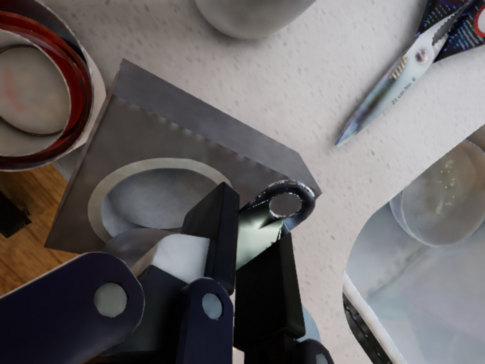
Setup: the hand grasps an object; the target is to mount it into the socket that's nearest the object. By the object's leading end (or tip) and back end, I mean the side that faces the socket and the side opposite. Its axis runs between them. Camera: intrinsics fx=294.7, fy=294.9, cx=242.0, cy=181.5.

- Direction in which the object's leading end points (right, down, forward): [0.02, -0.59, 0.81]

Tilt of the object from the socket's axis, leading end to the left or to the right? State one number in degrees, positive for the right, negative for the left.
13.6

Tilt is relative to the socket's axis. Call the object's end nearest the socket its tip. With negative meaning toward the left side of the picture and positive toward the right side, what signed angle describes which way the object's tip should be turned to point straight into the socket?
-13.6°
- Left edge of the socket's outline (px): (101, 217)

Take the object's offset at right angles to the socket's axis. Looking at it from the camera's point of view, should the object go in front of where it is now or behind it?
front

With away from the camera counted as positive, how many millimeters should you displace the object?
-25.7 mm

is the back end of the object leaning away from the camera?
no

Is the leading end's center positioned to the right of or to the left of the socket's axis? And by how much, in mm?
Left, 4.8 mm

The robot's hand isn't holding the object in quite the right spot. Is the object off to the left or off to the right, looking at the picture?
It's off to the left.
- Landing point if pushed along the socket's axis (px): (157, 251)
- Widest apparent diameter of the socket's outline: 126 px
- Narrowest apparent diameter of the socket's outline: 85 px
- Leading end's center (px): (157, 264)
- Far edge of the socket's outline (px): (167, 253)
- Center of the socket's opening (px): (167, 215)
